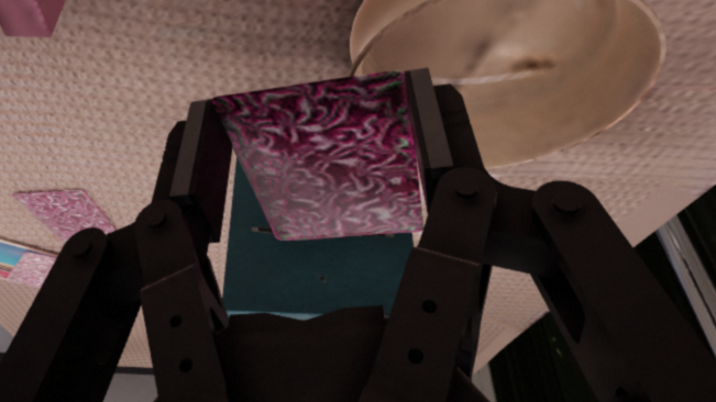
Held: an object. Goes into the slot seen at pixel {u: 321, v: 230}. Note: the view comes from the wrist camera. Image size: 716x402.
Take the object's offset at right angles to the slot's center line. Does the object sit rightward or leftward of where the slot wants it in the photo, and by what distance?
Rightward, 11.4 mm

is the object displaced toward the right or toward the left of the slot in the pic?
toward the right

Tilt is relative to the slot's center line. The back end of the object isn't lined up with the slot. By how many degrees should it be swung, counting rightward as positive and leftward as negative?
+11°

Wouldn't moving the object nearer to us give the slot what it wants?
No

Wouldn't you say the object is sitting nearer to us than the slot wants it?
Yes

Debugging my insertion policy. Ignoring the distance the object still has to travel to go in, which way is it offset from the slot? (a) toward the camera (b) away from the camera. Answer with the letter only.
a

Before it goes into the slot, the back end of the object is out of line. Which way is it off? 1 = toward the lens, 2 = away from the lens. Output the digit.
2

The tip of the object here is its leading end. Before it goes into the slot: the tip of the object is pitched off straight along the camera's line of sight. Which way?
Toward the lens
